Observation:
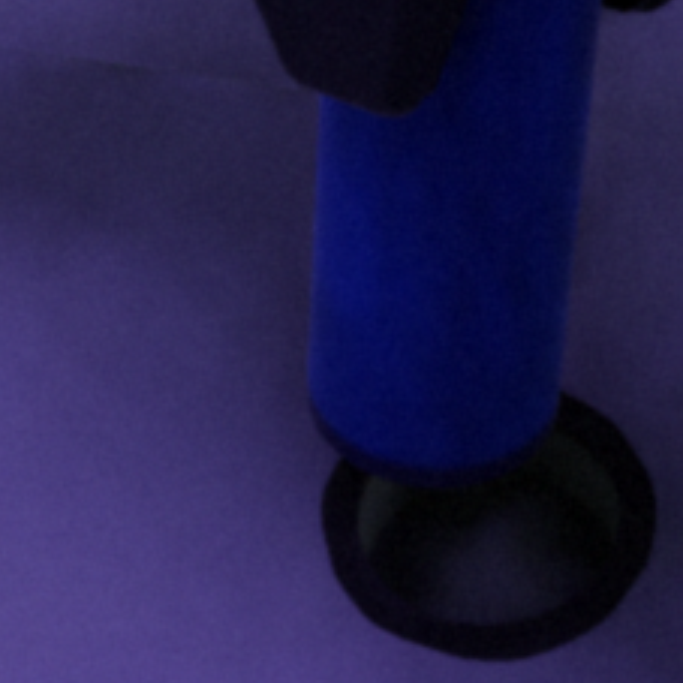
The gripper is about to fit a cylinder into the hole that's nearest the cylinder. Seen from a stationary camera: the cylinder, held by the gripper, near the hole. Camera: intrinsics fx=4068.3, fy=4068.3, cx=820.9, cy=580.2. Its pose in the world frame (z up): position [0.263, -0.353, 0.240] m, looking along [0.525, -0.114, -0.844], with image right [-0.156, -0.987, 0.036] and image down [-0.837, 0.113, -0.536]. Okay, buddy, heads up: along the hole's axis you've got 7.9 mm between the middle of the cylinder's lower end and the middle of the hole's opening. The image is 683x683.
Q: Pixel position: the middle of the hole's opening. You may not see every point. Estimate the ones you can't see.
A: (488, 514)
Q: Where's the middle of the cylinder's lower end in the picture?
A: (432, 401)
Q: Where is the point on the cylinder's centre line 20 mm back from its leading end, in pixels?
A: (449, 174)
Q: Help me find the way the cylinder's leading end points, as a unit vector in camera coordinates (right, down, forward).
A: [-0.12, 0.66, 0.74]
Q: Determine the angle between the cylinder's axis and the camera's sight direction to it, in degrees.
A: 44
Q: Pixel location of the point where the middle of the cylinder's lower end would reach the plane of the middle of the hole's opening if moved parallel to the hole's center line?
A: (437, 469)
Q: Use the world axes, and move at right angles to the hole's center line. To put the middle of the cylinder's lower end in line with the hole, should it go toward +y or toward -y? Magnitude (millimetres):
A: 2.9 mm -y
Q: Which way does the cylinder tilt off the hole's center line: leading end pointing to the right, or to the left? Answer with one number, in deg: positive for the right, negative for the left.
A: -6
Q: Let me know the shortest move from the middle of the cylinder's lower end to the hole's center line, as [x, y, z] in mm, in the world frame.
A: [-3.9, -2.9, 0.0]
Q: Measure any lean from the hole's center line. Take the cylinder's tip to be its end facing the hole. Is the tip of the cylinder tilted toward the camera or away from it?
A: toward
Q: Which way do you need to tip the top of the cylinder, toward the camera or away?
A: toward
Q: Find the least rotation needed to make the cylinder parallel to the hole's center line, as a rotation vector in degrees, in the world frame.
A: [-6, -8, 0]
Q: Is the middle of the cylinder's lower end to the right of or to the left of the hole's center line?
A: left
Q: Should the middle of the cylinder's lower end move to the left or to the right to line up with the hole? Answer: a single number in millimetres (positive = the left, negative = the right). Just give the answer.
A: -3.1
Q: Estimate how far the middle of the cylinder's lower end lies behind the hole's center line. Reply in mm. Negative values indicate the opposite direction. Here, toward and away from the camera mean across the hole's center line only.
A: 3.8
